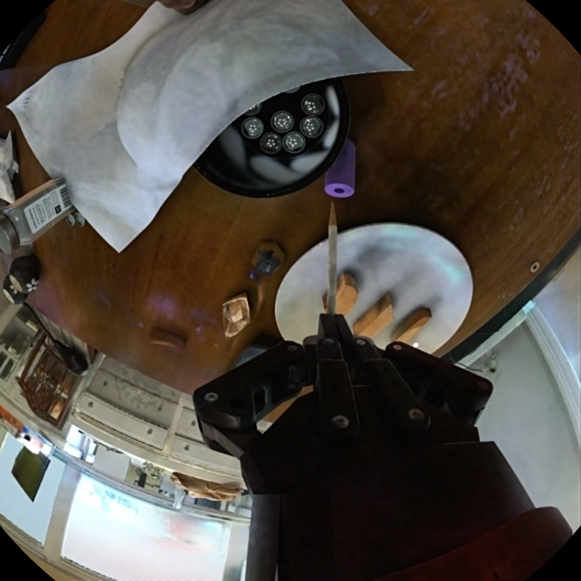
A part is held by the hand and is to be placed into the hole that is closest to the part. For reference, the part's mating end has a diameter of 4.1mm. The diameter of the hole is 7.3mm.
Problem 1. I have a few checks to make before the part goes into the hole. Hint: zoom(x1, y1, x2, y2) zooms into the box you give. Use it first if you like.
zoom(290, 150, 390, 250)
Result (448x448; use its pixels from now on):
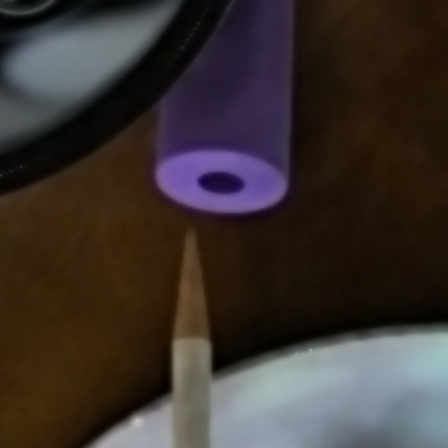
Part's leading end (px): (190, 218)
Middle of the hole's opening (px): (221, 183)
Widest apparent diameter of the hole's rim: 47 px
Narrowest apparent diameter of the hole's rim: 22 px
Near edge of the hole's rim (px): (222, 172)
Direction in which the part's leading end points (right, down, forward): [0.04, -1.00, 0.05]
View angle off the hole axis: 61 deg
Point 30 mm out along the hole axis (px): (208, 361)
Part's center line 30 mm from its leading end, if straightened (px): (175, 397)
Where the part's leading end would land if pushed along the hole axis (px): (192, 193)

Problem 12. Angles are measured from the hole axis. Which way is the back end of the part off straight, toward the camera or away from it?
Away from the camera, by 3°.

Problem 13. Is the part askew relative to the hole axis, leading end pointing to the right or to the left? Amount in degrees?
Left, 5 deg

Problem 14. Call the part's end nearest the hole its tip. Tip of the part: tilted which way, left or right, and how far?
5° to the left

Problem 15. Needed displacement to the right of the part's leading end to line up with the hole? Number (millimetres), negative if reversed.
4

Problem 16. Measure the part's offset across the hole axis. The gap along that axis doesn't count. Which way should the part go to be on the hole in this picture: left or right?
right

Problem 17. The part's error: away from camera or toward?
Away from the camera.
